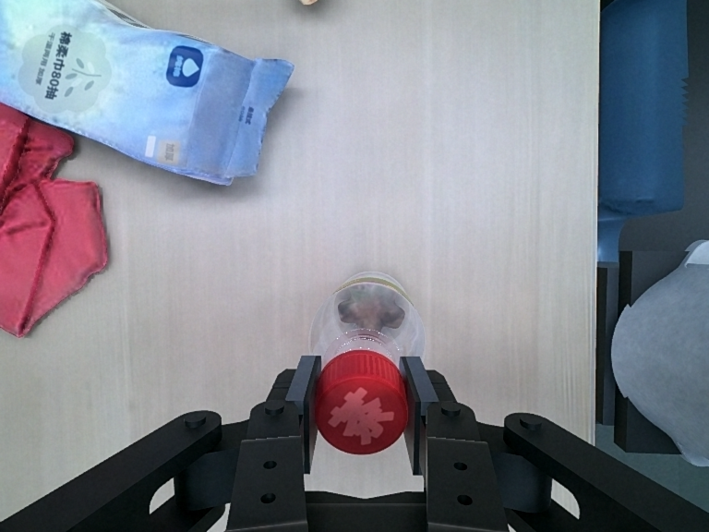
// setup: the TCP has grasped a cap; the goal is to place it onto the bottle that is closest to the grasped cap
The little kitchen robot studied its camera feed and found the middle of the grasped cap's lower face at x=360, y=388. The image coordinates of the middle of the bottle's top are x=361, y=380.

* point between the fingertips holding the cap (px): x=360, y=389
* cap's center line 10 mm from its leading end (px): x=360, y=405
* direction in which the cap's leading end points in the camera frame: [0.00, -0.27, 0.96]
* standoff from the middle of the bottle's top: 11 mm
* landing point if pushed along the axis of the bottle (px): x=362, y=378
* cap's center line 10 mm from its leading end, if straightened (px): x=359, y=398
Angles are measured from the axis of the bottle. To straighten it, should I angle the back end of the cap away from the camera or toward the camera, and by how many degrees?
Toward the camera, 13 degrees
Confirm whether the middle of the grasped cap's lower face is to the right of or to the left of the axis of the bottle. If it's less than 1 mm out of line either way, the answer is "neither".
neither
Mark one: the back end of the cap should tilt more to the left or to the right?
left
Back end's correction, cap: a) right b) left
b
